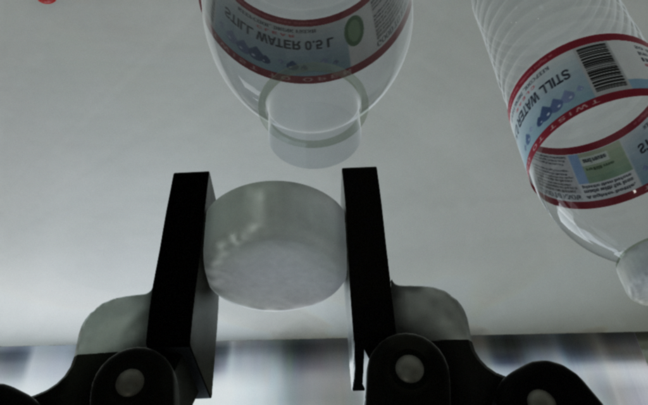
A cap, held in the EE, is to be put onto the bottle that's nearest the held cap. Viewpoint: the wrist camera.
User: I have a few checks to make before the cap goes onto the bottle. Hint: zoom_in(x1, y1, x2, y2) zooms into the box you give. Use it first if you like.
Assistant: zoom_in(70, 0, 430, 360)
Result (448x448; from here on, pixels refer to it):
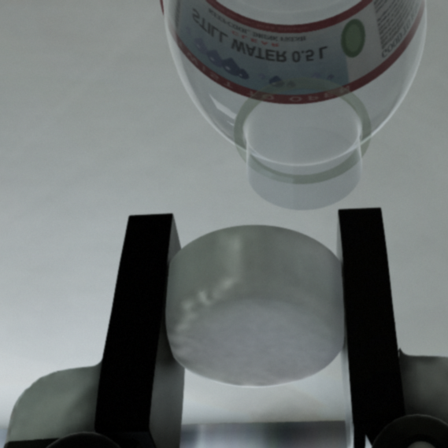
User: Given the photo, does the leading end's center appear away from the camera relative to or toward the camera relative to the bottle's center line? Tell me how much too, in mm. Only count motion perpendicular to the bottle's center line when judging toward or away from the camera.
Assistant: Toward, 7 mm
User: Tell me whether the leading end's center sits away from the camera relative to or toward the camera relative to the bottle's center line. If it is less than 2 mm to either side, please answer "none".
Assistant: Toward
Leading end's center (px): (256, 283)
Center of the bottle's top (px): (304, 170)
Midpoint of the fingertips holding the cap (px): (256, 246)
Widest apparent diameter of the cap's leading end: 180 px
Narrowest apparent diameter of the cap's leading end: 111 px
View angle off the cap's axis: 52°
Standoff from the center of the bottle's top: 32 mm
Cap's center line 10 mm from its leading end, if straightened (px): (255, 336)
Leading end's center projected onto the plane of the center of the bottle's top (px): (257, 145)
